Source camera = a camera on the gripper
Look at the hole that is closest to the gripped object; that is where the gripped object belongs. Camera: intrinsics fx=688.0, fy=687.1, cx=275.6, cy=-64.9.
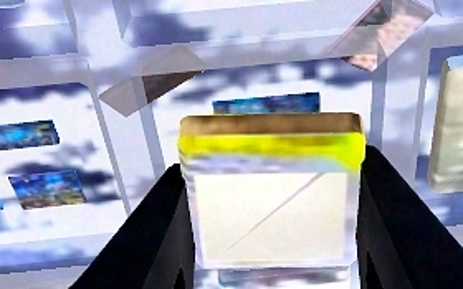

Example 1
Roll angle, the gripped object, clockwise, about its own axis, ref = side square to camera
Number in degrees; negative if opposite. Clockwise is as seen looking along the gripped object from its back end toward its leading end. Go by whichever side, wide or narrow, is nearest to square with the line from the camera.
-1
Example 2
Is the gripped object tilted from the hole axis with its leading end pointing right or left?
Right
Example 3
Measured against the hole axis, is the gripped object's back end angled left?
Yes
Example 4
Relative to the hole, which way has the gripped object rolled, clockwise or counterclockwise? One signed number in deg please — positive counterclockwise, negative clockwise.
-1
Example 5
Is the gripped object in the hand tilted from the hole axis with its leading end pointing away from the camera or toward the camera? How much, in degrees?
Away, 2°
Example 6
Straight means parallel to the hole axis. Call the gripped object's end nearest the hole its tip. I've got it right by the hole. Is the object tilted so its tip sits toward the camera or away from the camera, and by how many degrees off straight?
Tip away from the camera, 2°
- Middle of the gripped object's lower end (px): (273, 180)
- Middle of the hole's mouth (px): (268, 165)
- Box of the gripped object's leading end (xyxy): [179, 107, 362, 241]
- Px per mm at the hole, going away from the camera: 3.8
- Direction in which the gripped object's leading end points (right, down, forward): [0.00, -0.56, 0.83]
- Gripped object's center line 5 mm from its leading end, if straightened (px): (276, 209)
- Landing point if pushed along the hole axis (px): (272, 162)
